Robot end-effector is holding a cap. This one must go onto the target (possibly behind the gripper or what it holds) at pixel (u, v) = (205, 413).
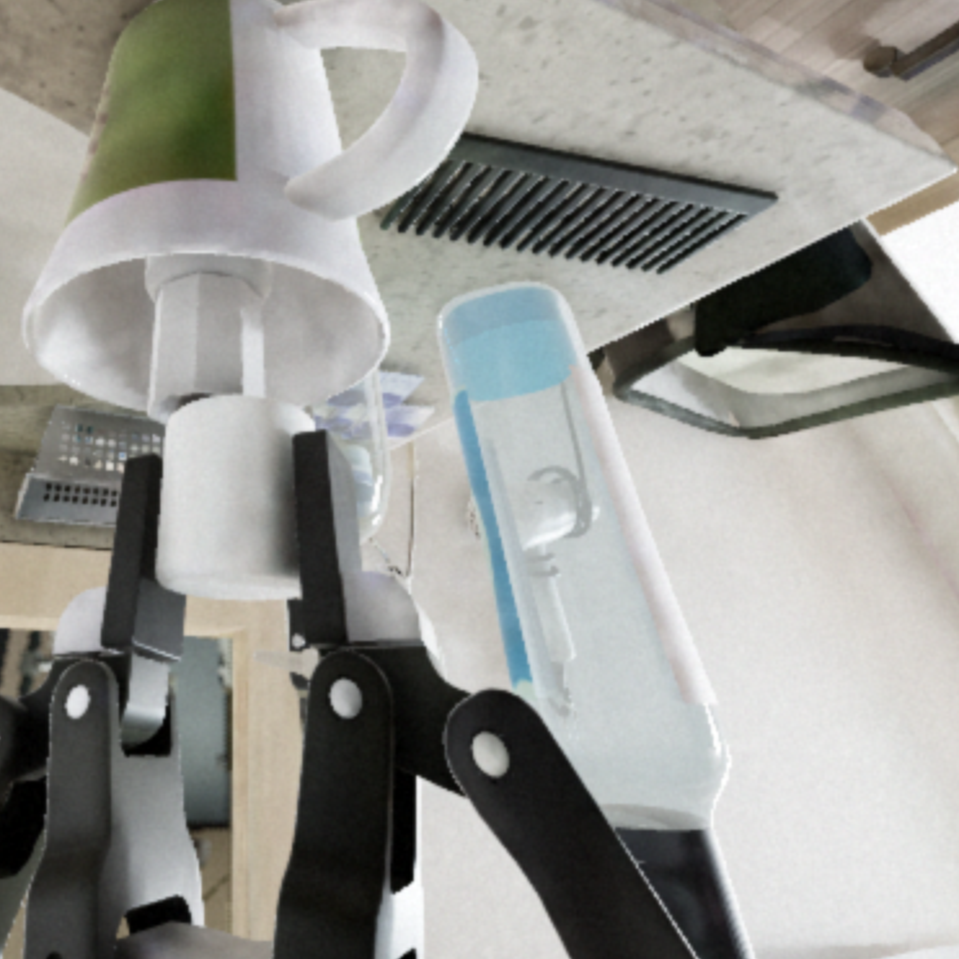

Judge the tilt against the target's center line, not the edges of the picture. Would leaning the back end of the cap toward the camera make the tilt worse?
Yes
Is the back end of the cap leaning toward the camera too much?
Yes
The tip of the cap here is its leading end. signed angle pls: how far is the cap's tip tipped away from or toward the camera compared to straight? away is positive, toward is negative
+3°
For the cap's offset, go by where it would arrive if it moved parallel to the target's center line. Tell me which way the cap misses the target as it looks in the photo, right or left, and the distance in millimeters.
Right, 8.4 millimeters
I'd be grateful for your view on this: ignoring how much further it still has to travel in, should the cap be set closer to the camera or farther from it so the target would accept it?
farther
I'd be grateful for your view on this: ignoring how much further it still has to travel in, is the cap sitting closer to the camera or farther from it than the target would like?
closer
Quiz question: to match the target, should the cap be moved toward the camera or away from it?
Away from it
